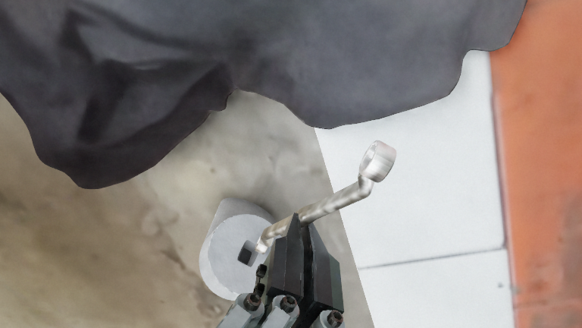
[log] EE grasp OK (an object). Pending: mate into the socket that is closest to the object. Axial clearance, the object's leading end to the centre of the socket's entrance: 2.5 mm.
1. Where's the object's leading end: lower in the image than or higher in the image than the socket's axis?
Higher

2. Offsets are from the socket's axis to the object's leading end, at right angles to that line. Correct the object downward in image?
Yes

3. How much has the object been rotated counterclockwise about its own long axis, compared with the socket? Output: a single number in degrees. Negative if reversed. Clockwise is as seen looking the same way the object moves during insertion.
2

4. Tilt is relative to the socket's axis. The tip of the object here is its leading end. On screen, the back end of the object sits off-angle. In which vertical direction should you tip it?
Up

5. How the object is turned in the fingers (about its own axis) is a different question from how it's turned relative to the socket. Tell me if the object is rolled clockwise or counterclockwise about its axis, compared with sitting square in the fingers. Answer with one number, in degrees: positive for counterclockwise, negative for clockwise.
-6

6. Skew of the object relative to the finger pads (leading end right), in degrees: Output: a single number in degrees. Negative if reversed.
-3
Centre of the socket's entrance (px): (248, 253)
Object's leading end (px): (260, 246)
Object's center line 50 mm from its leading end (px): (287, 234)
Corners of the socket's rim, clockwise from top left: (246, 238), (261, 247), (251, 268), (236, 259)
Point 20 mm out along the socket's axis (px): (258, 246)
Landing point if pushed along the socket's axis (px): (259, 246)
